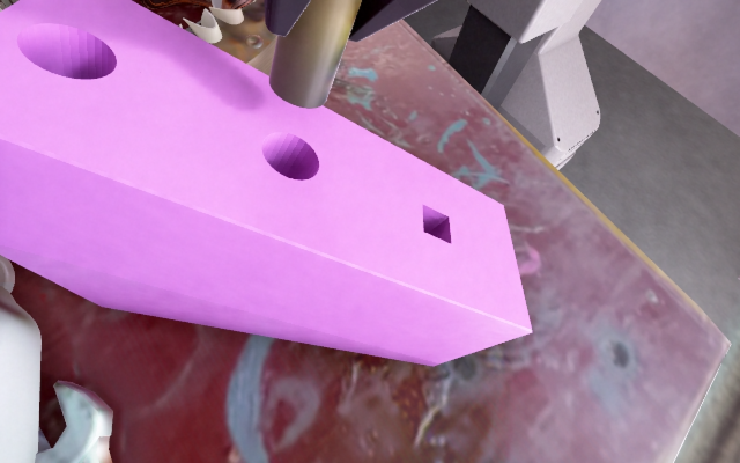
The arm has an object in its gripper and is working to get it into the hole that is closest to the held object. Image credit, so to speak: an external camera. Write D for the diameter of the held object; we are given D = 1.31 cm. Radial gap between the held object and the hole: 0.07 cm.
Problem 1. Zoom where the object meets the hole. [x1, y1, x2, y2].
[140, 0, 410, 270]
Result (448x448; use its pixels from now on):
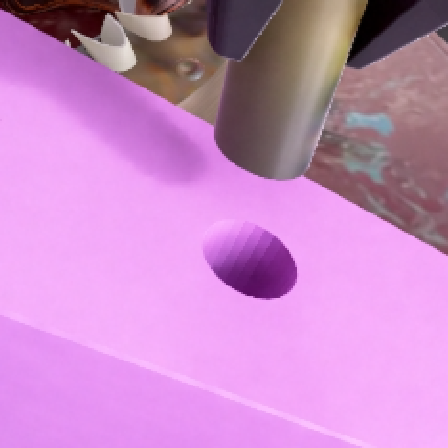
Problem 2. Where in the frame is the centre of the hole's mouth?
(251, 258)
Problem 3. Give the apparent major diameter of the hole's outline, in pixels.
104 px
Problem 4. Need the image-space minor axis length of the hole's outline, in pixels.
67 px
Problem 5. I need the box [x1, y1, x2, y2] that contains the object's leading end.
[213, 117, 308, 181]
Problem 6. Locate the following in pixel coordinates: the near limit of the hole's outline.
(235, 290)
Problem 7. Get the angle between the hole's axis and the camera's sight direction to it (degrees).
47°
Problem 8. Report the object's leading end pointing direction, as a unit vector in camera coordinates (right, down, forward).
[-0.39, 0.56, 0.73]
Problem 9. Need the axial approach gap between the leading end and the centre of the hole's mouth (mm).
12.0 mm
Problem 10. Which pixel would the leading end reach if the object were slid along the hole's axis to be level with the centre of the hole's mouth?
(232, 210)
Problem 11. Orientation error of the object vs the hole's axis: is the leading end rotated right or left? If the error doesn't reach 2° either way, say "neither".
Right
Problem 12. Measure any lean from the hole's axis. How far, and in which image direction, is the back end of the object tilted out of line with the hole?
9° to the left
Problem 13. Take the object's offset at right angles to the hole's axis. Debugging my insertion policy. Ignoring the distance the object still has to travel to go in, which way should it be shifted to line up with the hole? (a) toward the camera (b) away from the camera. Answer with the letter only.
a
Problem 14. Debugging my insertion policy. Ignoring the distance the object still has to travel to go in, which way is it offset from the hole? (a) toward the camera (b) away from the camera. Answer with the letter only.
b
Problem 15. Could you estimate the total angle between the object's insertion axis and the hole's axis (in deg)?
9°
